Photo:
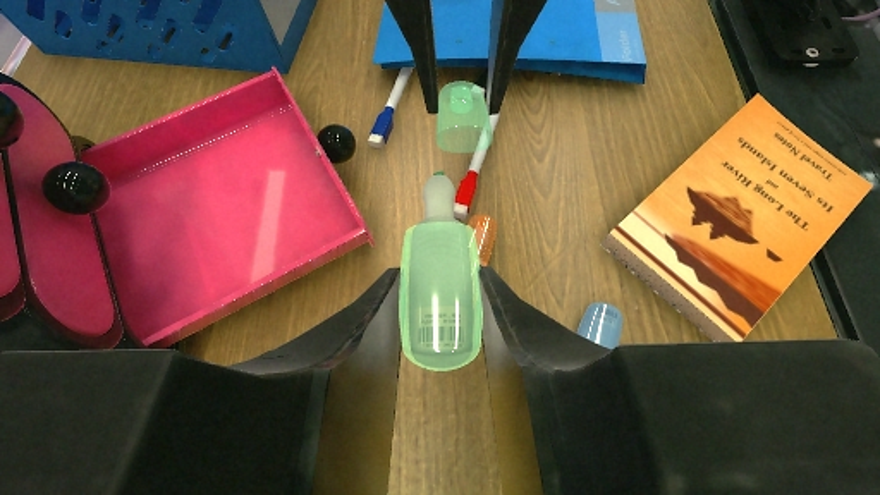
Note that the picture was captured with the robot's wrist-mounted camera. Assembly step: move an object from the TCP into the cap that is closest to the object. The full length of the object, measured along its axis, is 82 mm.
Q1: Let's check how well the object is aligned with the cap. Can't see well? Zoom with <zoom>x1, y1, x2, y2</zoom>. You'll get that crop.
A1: <zoom>330, 100, 510, 280</zoom>
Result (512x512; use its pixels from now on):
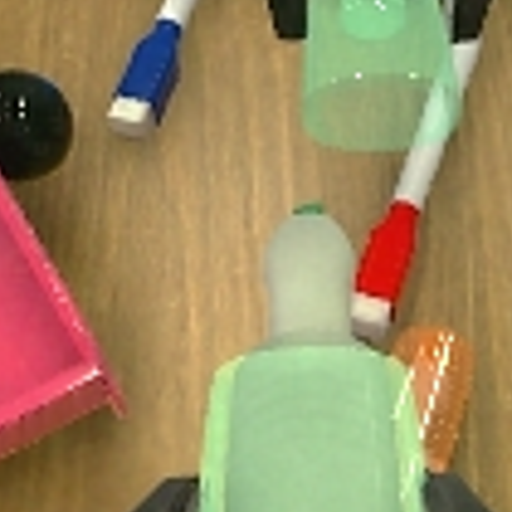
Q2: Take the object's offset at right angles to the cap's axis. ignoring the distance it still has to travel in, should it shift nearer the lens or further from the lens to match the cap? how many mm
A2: further from the lens, 2.2 mm
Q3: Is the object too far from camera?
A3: No
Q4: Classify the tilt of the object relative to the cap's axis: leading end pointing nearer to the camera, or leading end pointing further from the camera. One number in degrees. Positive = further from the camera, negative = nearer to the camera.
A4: +1
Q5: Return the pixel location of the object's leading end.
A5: [308, 204]
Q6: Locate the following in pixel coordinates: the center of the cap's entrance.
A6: [381, 114]
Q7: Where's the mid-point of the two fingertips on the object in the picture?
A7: [312, 454]
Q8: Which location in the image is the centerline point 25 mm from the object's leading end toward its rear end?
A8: [310, 334]
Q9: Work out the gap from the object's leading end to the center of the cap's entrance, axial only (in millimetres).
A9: 21.3
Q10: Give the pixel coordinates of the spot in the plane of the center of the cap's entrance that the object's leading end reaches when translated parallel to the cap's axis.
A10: [306, 107]
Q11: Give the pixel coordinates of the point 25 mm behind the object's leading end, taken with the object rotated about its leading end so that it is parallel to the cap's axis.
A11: [311, 336]
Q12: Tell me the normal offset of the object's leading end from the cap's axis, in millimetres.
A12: 11.7
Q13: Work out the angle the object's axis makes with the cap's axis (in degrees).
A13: 1
